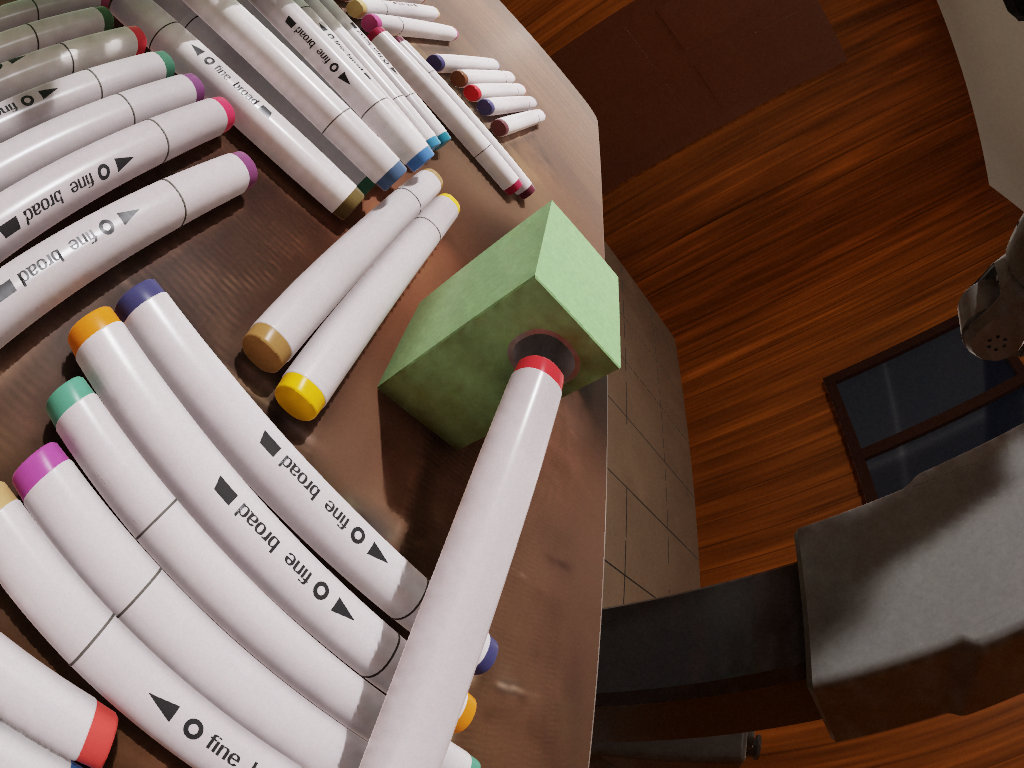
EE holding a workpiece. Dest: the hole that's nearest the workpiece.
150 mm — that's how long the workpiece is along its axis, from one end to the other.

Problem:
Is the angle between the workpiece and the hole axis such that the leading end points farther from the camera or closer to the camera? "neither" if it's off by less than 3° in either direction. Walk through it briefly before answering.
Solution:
If it were straight, the workpiece would be seen about 42° from end-on
It's seen about 52° from end-on
Its back end leans 52 - 42 = 10° farther from the camera, so its leading end points closer to the camera
Answer: closer
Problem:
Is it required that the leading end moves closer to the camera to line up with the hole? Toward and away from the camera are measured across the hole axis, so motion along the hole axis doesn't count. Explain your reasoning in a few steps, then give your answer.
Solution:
Leading end at (541, 370), hole at (543, 359)
Gap along the axis ≈ 6.8 mm
Pushed straight in, it lands at (543, 355)
Its miss has a component of 4.0 px closer to the camera
Scale that way ≈ 2.53 px/mm
Offset = 4.0 / 2.53 = 1.6 mm
Answer: no
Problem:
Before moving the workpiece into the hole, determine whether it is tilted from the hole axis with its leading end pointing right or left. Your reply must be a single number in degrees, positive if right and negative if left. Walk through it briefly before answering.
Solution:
Leading end at (541, 370)
50 mm back along its center line: (486, 530)
If it were straight, that would be at (515, 522)
The difference has a component of 28.5 px left
At about 4.39 px/mm, that's 28.5 / 4.39 = 6.5 mm
Its back end leans asin(6.5 / 50) = 7° that way, so its leading end points right
Answer: 7
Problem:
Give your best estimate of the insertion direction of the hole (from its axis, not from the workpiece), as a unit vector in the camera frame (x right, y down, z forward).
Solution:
[0.15, -0.69, 0.71]
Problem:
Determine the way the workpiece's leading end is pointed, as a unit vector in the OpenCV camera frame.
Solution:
[0.29, -0.77, 0.57]
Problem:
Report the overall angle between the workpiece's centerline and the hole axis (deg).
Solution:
12°
